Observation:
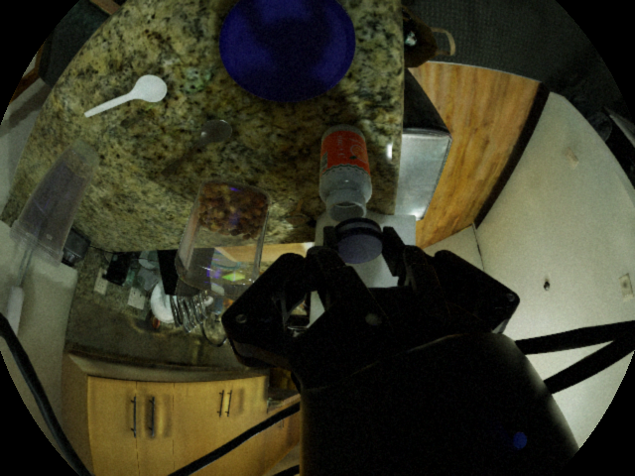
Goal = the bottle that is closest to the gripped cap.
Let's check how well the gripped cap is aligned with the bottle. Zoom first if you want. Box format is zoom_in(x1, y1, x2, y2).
zoom_in(310, 150, 430, 270)
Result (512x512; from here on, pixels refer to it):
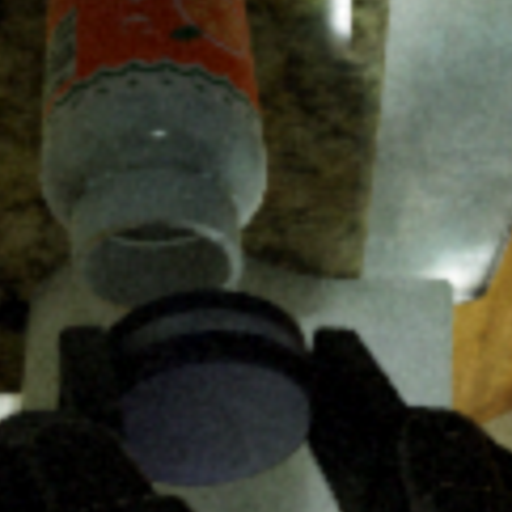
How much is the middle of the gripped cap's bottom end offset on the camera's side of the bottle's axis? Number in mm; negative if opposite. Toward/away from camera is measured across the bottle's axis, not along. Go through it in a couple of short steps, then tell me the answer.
Leading end at [199, 363], bottle at [156, 270]
Gap along the axis ≈ 28.2 mm
Pushed straight on, it lands at [193, 238]
Its miss has a component of 30.6 px nearer to the camera
Scale that way ≈ 2.86 px/mm
Offset = 30.6 / 2.86 = 10.7 mm
So: 10.7
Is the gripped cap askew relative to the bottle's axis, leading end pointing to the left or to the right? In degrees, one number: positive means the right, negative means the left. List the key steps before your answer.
Leading end at [199, 363]
10 mm back along its center line: [205, 406]
If it were straight, that would be at [201, 412]
The difference has a component of 3.6 px to the right
At about 5.62 px/mm, that's 3.6 / 5.62 = 0.6 mm
Its back end leans asin(0.6 / 10) = 3° that way, so its leading end points to the left
So: -3
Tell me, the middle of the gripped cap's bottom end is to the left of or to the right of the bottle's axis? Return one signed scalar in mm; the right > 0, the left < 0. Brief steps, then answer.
Leading end at [199, 363], bottle at [156, 270]
Gap along the axis ≈ 28.2 mm
Pushed straight on, it lands at [193, 238]
Its miss has a component of 38.0 px to the right
Scale that way ≈ 4.93 px/mm
Offset = 38.0 / 4.93 = 7.7 mm
So: 7.7
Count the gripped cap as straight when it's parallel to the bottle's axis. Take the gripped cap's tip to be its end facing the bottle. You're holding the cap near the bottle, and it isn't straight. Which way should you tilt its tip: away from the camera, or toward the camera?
toward
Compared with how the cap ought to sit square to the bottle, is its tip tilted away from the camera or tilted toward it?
Away from the camera
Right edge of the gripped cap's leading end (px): [306, 355]
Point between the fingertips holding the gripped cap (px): [203, 372]
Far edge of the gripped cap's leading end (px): [201, 427]
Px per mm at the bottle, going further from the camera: 2.7
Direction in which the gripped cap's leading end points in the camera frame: [0.01, -0.77, 0.64]
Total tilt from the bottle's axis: 11°
